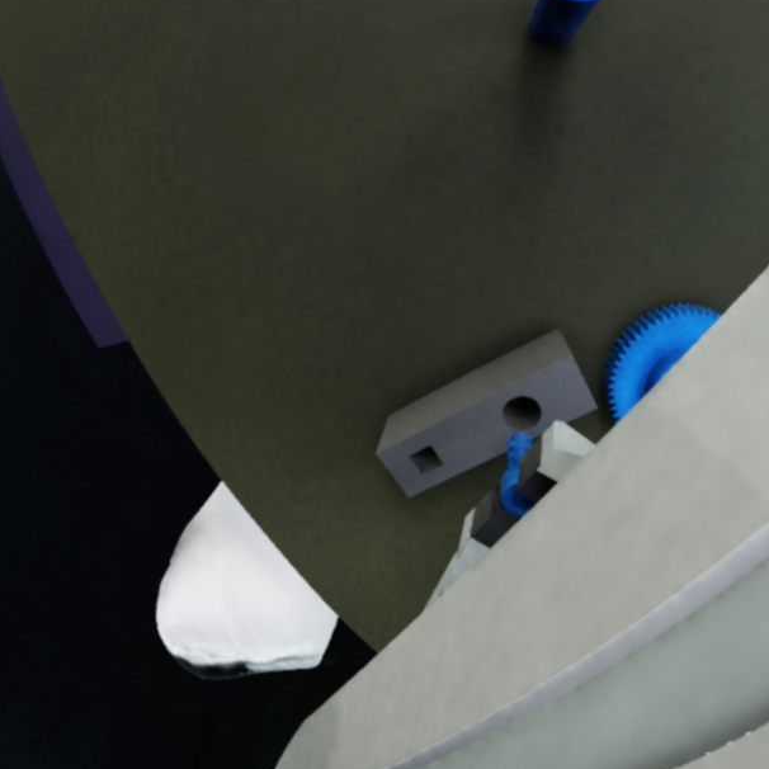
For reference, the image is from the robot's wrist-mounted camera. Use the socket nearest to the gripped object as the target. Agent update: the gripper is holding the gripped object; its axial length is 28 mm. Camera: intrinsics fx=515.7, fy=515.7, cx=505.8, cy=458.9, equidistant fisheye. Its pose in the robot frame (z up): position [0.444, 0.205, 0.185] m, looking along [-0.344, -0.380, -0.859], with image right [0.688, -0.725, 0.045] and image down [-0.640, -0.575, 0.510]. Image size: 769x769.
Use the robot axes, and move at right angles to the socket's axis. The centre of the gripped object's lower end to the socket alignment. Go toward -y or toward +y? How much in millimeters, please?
0 mm
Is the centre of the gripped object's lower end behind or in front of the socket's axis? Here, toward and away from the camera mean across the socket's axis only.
Behind
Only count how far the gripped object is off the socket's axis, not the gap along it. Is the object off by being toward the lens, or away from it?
Away from the lens, 2 mm.
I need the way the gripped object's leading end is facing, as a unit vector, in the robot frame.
[0.06, 0.01, -1.00]
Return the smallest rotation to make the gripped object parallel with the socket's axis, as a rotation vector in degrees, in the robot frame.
[-1, 3, 0]
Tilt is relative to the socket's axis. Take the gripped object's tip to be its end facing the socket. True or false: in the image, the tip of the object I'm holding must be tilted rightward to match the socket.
False
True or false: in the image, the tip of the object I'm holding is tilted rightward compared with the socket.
True
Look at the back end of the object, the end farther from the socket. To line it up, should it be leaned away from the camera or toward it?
Toward it
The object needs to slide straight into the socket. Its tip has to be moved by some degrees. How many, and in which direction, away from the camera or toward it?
3 degrees, away from the camera.
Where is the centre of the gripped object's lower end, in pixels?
(521, 443)
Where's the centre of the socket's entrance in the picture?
(521, 413)
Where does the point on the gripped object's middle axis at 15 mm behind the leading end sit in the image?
(523, 472)
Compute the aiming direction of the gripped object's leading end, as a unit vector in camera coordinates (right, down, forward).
[-0.02, -0.55, 0.83]
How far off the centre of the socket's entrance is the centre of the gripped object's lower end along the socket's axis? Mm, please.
17 mm
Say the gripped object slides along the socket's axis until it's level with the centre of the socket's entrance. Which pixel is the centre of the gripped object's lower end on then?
(517, 418)
